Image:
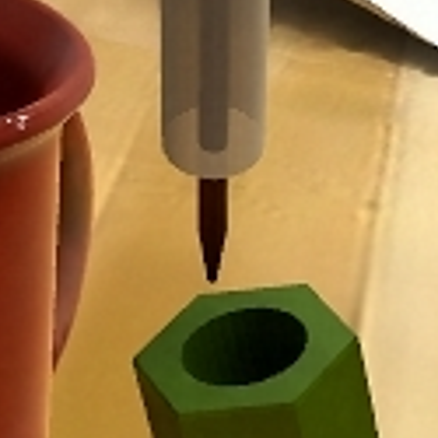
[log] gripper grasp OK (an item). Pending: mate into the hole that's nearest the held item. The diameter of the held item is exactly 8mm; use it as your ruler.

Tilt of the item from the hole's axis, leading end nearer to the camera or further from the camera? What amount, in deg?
Further, 15°
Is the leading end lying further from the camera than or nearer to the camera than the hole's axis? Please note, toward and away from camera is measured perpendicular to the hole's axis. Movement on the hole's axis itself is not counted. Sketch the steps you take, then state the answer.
Leading end at [212, 279], hole at [244, 346]
Gap along the axis ≈ 3.0 mm
Pushed straight in, it lands at [219, 308]
Its miss has a component of 42.7 px further from the camera
Scale that way ≈ 6.97 px/mm
Offset = 42.7 / 6.97 = 6.1 mm
Answer: Further
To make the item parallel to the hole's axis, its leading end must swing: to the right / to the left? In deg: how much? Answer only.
Right, 9°
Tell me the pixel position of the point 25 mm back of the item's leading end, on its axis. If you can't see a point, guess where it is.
[213, 56]
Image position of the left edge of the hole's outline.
[180, 361]
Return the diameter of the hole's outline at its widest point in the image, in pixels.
129 px
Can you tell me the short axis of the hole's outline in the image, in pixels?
75 px
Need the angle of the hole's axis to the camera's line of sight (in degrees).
55°
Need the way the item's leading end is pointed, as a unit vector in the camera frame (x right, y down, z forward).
[-0.04, 0.62, 0.78]
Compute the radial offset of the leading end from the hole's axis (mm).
6.3 mm
